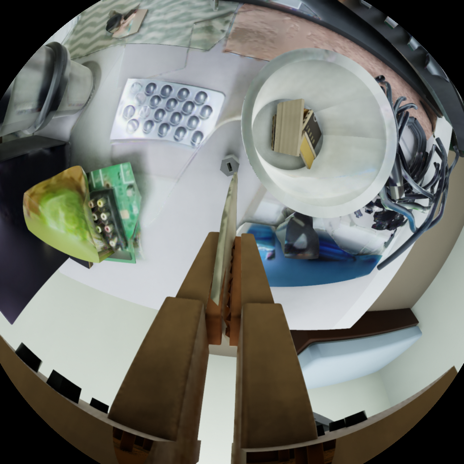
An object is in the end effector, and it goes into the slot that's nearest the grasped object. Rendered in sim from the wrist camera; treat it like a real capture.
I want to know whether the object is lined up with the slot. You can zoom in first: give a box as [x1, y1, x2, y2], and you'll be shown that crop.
[180, 110, 280, 210]
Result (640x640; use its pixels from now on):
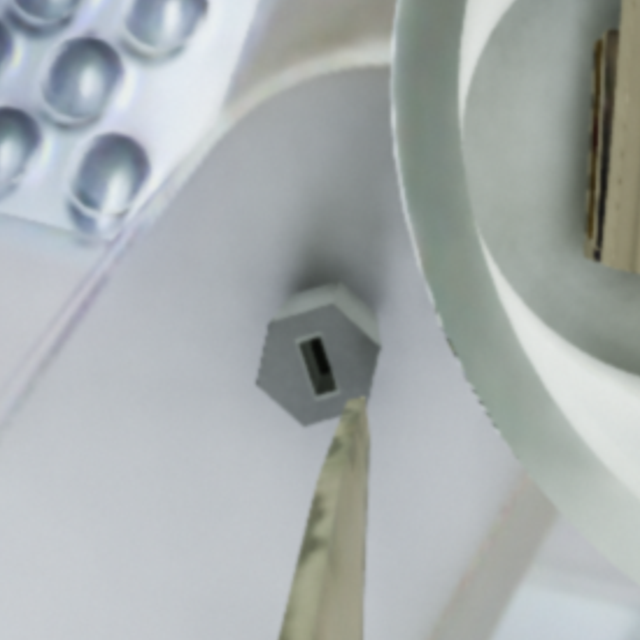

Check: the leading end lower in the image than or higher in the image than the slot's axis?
Lower

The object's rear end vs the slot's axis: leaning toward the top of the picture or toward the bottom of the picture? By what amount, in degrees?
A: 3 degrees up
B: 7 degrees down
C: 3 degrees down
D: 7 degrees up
B

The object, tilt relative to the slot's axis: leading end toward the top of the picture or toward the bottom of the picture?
Up

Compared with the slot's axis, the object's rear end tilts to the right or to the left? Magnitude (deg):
1 degree left

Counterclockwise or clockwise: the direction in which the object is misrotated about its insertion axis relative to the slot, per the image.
clockwise

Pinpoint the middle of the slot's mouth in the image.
(317, 366)

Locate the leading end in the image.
(356, 403)

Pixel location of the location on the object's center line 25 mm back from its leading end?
(349, 485)

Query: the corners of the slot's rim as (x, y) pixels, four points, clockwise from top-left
(298, 343), (320, 336), (337, 389), (315, 396)

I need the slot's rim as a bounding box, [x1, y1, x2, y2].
[298, 336, 337, 396]

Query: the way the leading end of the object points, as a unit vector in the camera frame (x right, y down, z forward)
[0.05, -0.59, 0.81]

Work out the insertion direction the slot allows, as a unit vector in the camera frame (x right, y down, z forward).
[0.03, -0.48, 0.88]

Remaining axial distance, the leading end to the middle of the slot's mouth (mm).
Hard to tell from nearly end-on: about 1 to 16 mm. A look from the side would settle it.

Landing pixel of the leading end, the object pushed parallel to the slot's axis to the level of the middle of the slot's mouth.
(357, 392)

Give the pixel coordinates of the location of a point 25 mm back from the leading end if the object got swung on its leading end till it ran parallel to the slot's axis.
(355, 451)
